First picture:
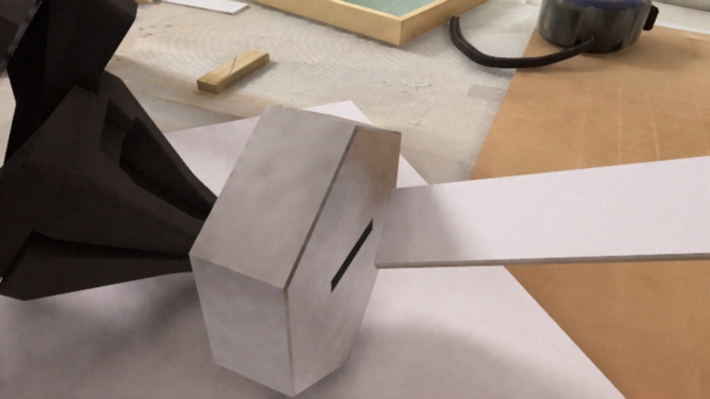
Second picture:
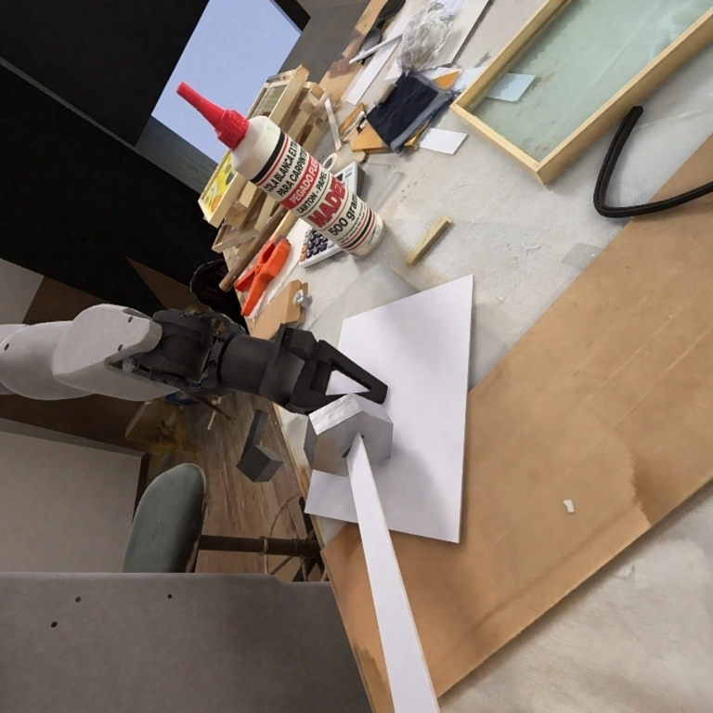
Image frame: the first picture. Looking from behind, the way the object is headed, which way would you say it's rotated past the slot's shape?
Counterclockwise.
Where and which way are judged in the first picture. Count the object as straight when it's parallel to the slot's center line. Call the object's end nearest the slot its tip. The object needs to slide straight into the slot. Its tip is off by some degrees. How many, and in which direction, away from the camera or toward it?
12 degrees, away from the camera.
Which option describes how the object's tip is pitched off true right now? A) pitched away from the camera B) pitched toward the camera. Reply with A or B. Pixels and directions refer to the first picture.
A
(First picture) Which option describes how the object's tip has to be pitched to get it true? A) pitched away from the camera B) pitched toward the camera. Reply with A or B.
B
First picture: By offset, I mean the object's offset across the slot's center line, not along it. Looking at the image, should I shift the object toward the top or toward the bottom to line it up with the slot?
Shift it toward the bottom of the image.
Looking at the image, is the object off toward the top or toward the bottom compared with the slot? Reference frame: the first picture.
It's off toward the top of the image.
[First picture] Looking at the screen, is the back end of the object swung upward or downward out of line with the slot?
upward
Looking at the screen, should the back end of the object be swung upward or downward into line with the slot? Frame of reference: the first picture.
downward
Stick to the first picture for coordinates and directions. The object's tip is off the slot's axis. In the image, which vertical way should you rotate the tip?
Up
